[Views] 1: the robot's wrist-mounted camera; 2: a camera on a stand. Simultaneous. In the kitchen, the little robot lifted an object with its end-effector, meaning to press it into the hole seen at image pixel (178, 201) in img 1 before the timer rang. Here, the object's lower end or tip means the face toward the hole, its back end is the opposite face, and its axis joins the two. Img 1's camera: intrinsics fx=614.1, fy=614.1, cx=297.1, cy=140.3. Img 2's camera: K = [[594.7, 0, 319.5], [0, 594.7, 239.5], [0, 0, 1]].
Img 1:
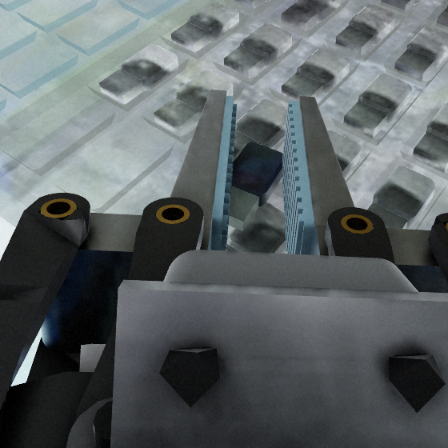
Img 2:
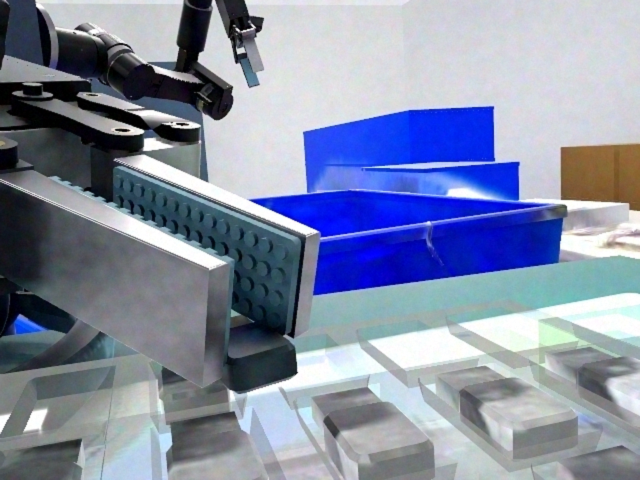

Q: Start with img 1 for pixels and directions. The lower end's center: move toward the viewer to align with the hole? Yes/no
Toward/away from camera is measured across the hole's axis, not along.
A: No
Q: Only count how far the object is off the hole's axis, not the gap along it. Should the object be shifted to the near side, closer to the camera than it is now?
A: No
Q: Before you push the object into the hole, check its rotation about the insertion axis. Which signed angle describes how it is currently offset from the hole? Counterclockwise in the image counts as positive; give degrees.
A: +11°
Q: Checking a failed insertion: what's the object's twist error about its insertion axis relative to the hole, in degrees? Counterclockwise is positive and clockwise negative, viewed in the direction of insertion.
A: 11°
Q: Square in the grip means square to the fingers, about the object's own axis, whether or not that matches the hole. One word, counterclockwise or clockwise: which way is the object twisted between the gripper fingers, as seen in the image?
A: clockwise
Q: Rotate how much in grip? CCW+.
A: +25°
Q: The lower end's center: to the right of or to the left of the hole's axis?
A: Right
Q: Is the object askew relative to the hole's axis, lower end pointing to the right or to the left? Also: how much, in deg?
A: 4° left
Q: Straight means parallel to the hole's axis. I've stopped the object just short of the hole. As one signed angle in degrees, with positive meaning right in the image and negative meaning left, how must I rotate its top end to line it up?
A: -4°
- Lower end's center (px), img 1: (246, 192)
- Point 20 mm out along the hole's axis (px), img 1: (171, 156)
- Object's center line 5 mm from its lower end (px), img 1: (247, 180)
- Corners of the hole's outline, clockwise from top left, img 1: (114, 223), (191, 154), (239, 181), (163, 256)
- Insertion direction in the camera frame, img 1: [-0.04, 0.71, 0.71]
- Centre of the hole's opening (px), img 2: (308, 358)
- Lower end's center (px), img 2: (243, 363)
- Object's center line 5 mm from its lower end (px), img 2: (240, 341)
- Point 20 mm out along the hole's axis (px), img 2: (303, 277)
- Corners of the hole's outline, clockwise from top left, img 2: (255, 344), (326, 333), (373, 376), (285, 392)
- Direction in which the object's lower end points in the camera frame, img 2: [0.09, 0.98, 0.20]
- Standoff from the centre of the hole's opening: 6 mm
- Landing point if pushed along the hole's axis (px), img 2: (245, 388)
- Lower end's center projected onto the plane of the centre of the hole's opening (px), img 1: (247, 203)
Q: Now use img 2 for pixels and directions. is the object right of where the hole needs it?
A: no
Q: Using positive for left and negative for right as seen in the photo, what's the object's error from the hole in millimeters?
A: +15 mm
